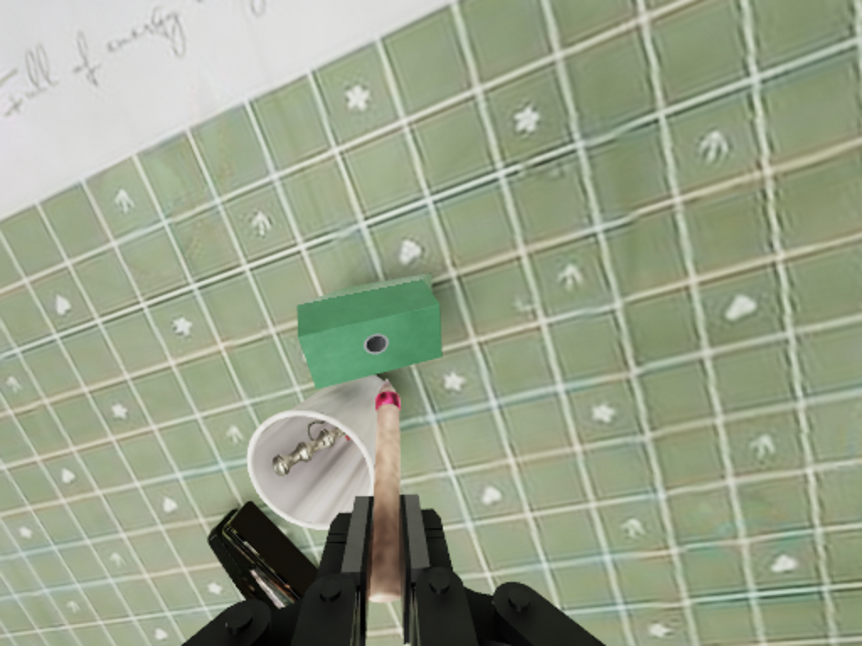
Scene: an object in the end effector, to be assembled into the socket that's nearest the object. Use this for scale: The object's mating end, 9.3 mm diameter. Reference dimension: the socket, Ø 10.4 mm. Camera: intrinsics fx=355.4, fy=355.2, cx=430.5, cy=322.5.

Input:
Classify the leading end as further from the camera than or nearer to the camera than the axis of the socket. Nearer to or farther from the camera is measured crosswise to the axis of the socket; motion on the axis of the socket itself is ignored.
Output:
Further
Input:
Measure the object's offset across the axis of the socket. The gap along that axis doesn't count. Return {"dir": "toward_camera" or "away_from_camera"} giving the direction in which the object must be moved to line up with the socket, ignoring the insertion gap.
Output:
{"dir": "toward_camera"}
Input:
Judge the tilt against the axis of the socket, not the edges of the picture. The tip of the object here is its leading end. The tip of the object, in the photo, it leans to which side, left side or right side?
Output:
right
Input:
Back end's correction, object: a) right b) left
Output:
a
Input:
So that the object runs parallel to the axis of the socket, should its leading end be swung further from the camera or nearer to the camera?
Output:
Further
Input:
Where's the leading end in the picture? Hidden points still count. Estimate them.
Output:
(386, 379)
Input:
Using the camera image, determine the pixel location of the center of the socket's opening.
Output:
(376, 344)
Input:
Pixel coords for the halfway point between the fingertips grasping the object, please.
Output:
(386, 532)
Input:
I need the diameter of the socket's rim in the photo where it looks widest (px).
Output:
20 px
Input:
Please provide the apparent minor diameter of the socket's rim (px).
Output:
16 px
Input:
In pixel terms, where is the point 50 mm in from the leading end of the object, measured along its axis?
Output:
(386, 473)
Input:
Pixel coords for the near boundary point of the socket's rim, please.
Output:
(373, 336)
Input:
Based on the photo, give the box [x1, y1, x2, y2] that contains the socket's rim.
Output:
[366, 335, 386, 352]
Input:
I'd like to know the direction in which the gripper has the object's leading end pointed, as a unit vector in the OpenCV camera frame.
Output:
[-0.09, -0.66, 0.74]
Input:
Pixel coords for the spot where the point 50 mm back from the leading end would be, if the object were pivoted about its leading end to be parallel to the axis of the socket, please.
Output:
(412, 460)
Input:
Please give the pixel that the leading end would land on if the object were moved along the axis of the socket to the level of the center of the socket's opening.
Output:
(382, 365)
